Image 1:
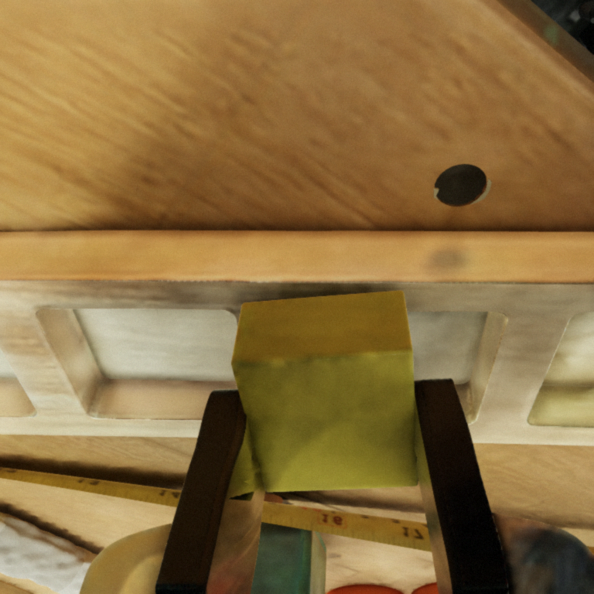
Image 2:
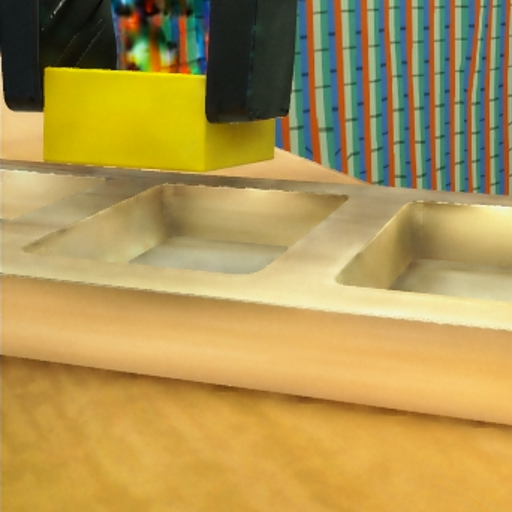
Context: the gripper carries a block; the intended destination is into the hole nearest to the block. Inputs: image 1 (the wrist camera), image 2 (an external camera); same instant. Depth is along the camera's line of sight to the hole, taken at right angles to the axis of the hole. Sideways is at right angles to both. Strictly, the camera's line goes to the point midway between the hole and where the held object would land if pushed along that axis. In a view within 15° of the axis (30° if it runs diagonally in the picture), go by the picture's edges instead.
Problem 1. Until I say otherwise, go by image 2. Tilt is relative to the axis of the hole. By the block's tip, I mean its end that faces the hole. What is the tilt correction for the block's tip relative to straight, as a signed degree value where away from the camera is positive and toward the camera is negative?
+9°

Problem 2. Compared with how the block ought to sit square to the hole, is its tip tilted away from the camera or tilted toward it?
Toward it

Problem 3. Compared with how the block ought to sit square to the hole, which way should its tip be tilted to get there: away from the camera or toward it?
Away from the camera

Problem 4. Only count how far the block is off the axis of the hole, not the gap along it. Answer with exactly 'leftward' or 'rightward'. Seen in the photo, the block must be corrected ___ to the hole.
rightward

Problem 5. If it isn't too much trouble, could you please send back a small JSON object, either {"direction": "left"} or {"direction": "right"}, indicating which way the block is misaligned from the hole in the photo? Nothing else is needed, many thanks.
{"direction": "left"}

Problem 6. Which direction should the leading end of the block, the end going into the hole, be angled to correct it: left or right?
right

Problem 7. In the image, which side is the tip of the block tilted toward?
Left

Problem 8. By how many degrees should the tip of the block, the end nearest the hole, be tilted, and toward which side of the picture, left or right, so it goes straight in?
6° to the right

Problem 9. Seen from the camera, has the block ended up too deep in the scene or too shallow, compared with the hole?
Too deep

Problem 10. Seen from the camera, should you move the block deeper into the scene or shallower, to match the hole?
Shallower
